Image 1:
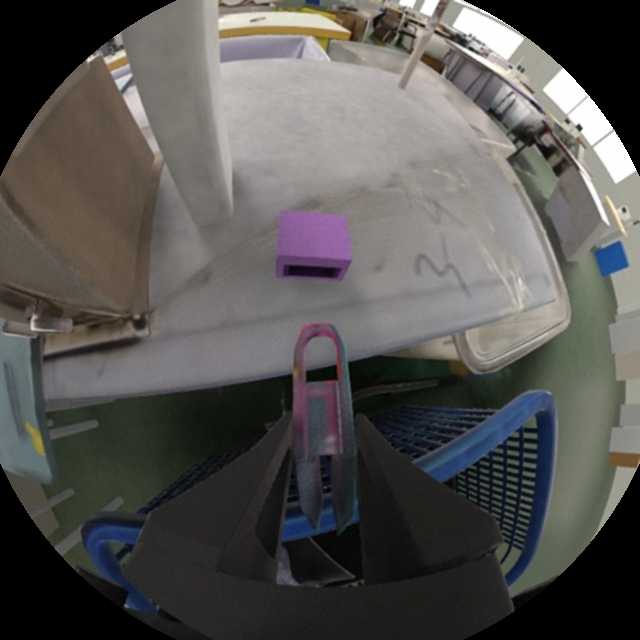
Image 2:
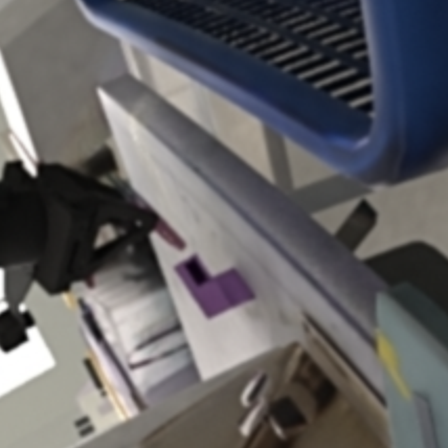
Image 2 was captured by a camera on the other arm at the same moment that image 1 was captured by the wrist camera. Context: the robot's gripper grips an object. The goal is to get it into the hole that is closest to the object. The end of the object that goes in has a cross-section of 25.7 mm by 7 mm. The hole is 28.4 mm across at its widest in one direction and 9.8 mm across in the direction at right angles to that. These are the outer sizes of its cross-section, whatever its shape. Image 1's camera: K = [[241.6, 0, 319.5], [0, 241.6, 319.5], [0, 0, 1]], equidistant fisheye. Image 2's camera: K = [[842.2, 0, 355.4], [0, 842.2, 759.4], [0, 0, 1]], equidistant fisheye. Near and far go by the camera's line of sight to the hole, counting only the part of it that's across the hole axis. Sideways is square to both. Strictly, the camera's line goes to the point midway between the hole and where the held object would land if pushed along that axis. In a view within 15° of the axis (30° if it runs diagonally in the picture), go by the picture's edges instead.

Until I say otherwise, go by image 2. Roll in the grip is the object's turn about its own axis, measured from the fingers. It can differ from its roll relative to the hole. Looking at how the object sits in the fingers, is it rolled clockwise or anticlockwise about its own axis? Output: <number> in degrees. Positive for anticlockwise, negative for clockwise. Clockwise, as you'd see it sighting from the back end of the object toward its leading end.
+7

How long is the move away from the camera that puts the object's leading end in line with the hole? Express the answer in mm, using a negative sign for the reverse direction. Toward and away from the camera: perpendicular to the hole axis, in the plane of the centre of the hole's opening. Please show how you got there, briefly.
Image 2: leading end at (179, 246), hole at (196, 272)
Image 1: leading end at (319, 325), hole at (312, 271)
Let g be the gap along the axis, d the offset away from image 2's camera, and s the offset to the right in image 2
s ≈ -0.2 mm
In image 2 it looks 26.4 mm out along the axis: 0.71 g + 0.71 d = 26.4
In image 1 it looks 2.3 mm across the axis (right is positive): 0.98 d - 0.2 s = 2.3
Solving: g = 34.9 mm, d = 2.3 mm
=> -2.3

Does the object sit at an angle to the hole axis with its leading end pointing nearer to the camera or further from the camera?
Further

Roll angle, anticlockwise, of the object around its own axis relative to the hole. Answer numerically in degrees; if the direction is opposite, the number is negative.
+18

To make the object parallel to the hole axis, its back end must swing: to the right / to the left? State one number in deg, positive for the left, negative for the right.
-7

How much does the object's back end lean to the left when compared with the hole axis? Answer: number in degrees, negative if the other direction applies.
+7
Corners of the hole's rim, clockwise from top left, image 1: (289, 265), (337, 268), (333, 277), (287, 275)
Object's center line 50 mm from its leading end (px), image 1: (323, 421)
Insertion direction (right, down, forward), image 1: [-0.06, -0.92, 0.39]
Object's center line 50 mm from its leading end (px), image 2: (148, 214)
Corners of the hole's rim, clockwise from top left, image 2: (185, 265), (195, 259), (207, 278), (197, 284)
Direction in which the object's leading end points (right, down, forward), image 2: [0.30, 0.00, 0.95]
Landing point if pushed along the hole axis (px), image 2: (195, 270)
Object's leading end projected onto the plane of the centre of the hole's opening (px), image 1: (315, 271)
